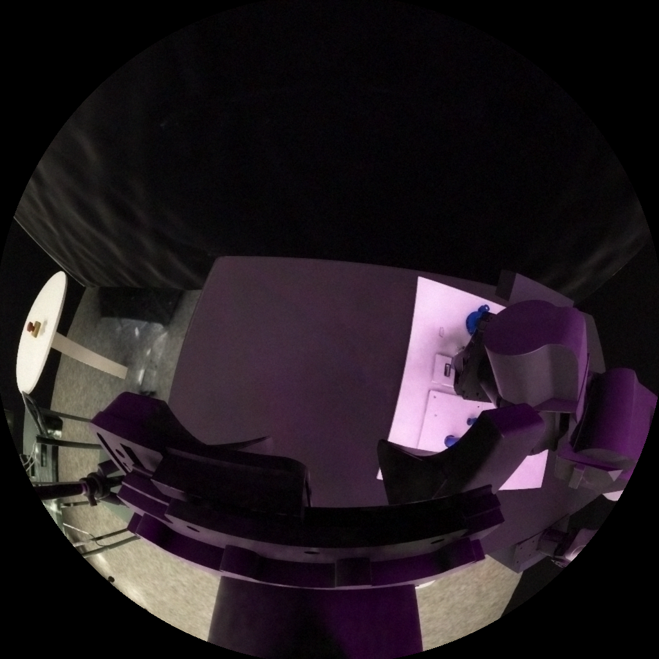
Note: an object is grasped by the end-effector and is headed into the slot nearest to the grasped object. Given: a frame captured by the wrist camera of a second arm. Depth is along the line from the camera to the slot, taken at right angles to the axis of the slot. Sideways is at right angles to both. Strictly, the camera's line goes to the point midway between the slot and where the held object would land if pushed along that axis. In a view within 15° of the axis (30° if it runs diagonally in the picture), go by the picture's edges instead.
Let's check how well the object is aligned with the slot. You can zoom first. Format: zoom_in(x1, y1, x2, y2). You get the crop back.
zoom_in(380, 300, 480, 400)
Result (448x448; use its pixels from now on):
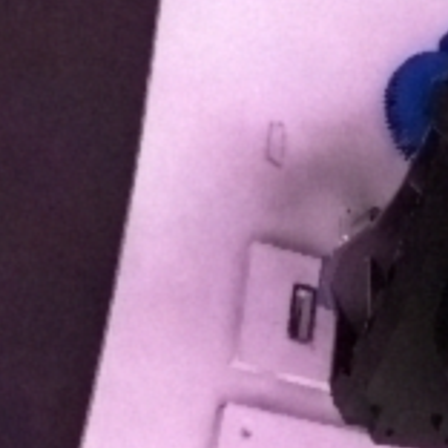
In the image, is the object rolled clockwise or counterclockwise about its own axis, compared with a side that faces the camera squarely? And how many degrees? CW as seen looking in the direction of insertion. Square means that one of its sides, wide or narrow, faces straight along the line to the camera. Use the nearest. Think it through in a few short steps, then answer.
Across its leading end, its midline runs from (322, 308) to (329, 256)
Square to the camera, that would run from (328, 308) to (323, 256)
So it's rolled about 15° clockwise
=> clockwise, 15°
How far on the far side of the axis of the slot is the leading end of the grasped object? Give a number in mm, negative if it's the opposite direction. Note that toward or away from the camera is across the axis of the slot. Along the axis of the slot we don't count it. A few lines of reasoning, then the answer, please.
Leading end at (326, 282), slot at (302, 313)
Gap along the axis ≈ 36.2 mm
Pushed straight in, it lands at (282, 308)
Its miss has a component of 15.7 px towards the camera
Scale that way ≈ 2.2 px/mm
Offset = 15.7 / 2.2 = 7.1 mm
=> -7.1
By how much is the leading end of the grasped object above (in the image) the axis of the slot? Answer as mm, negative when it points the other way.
+5.7
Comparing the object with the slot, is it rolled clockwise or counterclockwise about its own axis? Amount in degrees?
counterclockwise, 4°
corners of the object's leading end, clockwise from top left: (322, 255), (337, 258), (329, 309), (314, 306)
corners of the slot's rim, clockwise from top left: (297, 287), (313, 292), (307, 339), (291, 335)
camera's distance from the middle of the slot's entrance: 41.5 cm
